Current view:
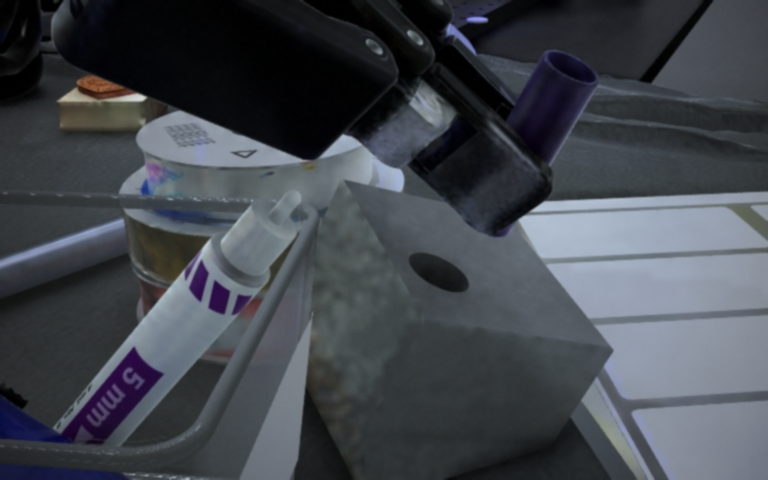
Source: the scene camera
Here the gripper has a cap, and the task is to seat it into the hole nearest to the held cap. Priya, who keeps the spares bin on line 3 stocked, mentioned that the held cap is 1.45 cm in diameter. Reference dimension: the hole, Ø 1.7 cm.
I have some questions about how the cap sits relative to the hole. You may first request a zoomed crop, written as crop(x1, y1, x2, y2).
crop(330, 30, 690, 390)
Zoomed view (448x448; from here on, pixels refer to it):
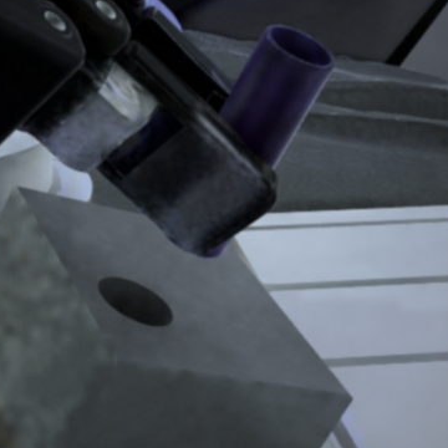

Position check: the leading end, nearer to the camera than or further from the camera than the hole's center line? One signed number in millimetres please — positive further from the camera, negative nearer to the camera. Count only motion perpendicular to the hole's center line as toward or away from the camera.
2

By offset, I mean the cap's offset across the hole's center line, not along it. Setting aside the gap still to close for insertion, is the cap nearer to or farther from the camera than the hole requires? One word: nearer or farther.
farther

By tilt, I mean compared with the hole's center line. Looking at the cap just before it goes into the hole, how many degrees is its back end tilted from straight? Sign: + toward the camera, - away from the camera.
+10°

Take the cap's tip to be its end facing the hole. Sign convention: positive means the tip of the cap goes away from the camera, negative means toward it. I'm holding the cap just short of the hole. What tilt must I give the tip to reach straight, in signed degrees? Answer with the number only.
-10

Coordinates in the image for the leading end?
(192, 234)

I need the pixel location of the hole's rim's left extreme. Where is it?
(99, 281)

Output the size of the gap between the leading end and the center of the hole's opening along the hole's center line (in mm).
18 mm

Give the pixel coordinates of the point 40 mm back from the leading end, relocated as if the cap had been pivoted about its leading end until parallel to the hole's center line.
(287, 57)

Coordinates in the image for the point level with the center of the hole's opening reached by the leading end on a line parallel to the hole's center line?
(153, 306)
